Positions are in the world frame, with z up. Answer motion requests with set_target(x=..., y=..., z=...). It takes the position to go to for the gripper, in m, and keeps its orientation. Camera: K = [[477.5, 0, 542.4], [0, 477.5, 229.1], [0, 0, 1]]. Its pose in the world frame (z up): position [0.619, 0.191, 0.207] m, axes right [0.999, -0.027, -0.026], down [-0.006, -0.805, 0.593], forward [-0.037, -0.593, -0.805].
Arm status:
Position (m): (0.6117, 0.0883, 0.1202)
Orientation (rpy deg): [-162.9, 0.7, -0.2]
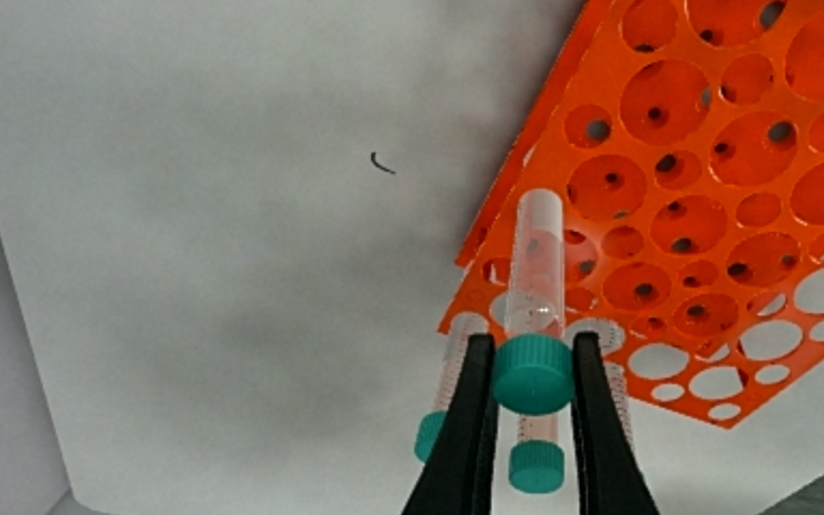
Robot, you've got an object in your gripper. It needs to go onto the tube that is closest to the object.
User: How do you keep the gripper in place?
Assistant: set_target(x=0.6117, y=0.0883, z=0.1202)
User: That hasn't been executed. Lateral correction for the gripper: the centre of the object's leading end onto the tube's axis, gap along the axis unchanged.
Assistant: set_target(x=0.6116, y=0.0940, z=0.1202)
